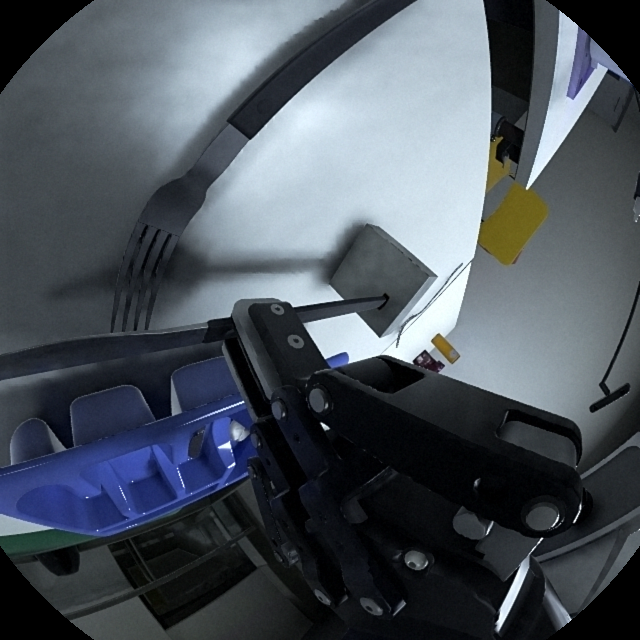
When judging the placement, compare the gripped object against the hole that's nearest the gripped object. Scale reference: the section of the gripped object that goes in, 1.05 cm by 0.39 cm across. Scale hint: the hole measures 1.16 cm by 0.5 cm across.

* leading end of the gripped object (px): (381, 302)
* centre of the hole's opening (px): (382, 301)
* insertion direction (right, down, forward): [0.66, -0.14, 0.74]
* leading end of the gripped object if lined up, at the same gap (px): (381, 302)
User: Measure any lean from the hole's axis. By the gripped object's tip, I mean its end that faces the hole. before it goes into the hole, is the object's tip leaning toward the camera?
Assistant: yes
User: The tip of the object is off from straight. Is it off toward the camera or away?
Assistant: toward
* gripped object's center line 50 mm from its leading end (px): (326, 311)
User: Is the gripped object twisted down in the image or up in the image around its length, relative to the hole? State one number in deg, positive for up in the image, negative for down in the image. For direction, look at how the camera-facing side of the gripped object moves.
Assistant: -13.5
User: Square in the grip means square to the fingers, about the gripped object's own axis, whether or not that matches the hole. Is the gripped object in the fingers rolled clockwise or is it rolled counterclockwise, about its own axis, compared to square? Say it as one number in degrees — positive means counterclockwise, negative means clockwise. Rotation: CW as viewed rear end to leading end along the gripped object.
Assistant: -13.3
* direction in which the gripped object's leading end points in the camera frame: [0.71, -0.14, 0.69]
